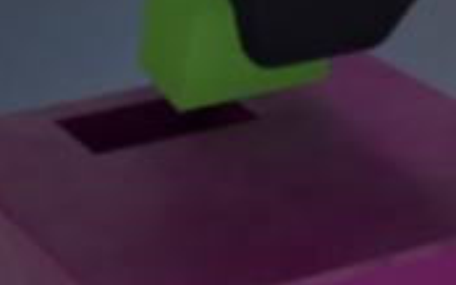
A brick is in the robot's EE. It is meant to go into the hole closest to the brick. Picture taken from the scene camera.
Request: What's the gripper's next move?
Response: Tilt the brick's back end 7.5 degrees left and 11.8 degrees away from the camera, pivoting on its leading end. Roll it 2.6 degrees clockwise, as seen from its back end. Move the brick 7.1 mm left and 1.5 mm towards the camera. Then push it straight in.

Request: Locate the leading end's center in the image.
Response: [231, 72]

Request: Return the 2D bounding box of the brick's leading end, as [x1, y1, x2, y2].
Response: [137, 36, 324, 111]

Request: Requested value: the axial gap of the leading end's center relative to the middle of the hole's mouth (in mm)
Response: 4.0

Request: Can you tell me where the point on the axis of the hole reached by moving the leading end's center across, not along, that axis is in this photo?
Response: [156, 78]

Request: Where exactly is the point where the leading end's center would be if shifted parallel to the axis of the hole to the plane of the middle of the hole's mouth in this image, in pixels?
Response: [231, 112]
